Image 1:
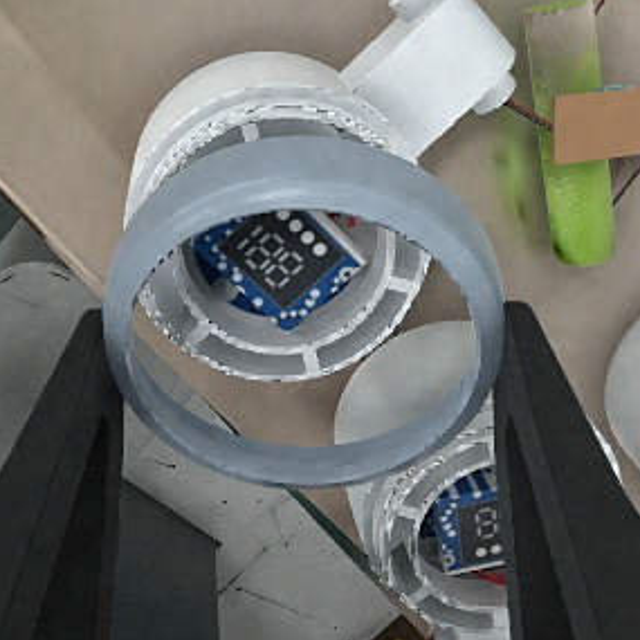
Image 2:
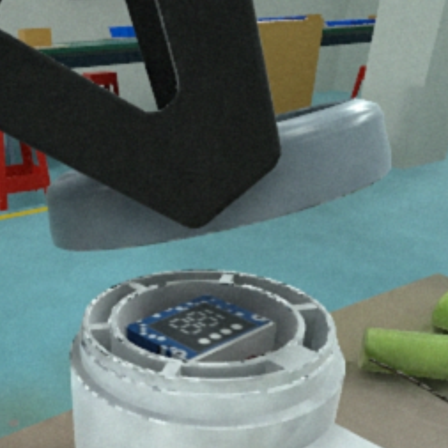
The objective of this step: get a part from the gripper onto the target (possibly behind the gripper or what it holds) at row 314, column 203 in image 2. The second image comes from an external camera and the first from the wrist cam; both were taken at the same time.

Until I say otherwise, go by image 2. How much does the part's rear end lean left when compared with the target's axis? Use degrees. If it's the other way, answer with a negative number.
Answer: 13
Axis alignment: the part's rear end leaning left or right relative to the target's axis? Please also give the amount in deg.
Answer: Left, 13 degrees
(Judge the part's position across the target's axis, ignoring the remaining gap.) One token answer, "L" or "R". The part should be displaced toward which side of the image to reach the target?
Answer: R
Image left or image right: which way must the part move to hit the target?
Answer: Image right
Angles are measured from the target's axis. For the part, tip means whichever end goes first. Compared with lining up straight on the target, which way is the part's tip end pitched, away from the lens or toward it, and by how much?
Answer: Toward the lens, 8°
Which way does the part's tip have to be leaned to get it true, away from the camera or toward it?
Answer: Away
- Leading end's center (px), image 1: (303, 312)
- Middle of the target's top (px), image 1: (284, 255)
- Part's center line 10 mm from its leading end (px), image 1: (301, 354)
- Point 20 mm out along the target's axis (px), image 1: (297, 300)
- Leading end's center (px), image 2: (208, 203)
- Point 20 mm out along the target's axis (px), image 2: (210, 219)
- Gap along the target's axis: 23 mm
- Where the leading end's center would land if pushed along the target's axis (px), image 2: (200, 315)
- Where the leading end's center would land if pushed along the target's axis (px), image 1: (287, 259)
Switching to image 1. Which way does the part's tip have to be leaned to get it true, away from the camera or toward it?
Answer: Away
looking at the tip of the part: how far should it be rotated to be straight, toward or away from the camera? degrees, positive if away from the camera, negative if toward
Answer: +10°
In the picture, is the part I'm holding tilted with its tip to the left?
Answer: No
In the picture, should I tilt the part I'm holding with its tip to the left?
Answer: Yes
